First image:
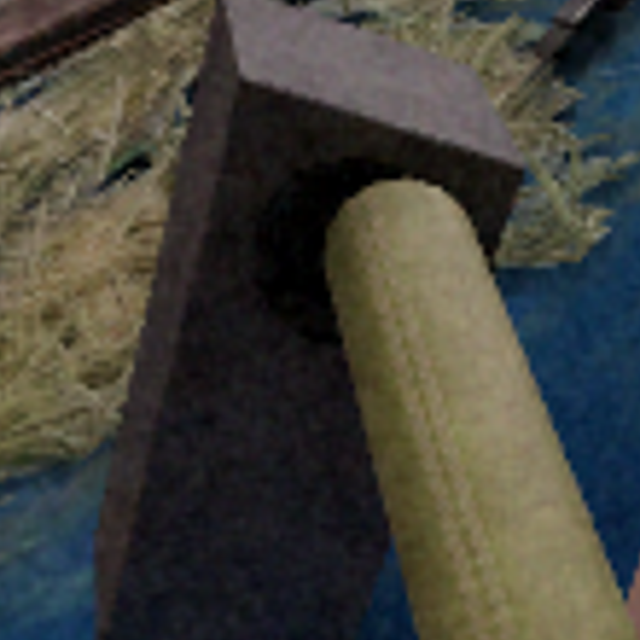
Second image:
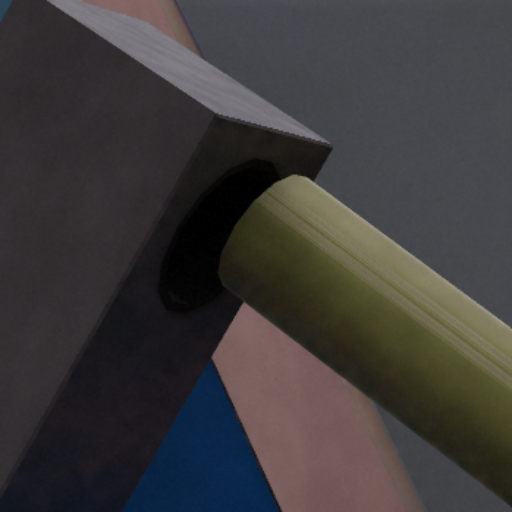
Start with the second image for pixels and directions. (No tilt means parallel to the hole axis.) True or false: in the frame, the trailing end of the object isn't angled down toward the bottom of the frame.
False
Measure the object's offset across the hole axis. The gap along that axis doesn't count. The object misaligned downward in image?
No
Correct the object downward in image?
Yes
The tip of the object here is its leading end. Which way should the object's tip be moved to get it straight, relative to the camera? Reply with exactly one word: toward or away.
away
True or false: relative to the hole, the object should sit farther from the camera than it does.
False
